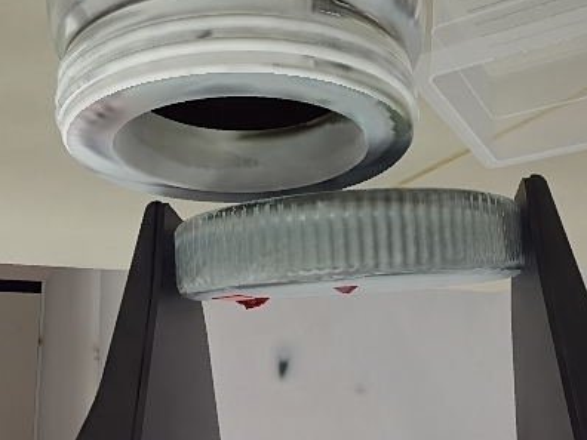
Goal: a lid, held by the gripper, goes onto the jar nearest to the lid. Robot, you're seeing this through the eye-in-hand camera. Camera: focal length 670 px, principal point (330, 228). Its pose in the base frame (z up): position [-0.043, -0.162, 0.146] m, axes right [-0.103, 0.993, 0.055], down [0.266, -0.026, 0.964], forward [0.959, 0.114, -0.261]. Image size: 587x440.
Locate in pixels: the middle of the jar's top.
(243, 152)
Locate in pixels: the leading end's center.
(346, 221)
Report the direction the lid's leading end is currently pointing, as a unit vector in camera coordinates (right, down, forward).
[-0.07, -0.99, 0.14]
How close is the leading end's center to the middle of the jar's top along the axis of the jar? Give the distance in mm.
5 mm
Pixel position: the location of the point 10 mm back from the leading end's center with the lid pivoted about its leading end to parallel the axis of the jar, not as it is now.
(350, 284)
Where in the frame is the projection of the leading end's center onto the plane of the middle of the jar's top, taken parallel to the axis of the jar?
(344, 191)
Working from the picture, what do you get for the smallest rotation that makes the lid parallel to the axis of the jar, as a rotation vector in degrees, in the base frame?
[2, -7, 0]
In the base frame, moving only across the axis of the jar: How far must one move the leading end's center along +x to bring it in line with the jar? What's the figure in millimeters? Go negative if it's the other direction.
-17
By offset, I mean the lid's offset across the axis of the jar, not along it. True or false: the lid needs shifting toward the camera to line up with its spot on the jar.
True
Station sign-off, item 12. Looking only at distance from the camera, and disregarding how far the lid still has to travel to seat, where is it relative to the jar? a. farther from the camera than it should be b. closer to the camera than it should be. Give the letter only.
a
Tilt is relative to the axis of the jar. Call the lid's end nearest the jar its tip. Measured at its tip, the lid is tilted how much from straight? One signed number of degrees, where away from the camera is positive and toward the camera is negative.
-7°
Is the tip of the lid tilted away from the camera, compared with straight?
No
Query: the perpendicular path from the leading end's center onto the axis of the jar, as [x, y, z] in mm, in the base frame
[-16.9, -15.5, 0.0]
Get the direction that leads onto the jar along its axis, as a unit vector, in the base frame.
[0.00, 0.00, -1.00]
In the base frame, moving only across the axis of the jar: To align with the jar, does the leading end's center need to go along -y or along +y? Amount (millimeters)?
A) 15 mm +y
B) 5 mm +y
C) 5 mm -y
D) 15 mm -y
D
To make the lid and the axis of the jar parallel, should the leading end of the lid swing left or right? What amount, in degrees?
Right, 1°
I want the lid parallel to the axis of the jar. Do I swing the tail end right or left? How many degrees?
Left, 1°
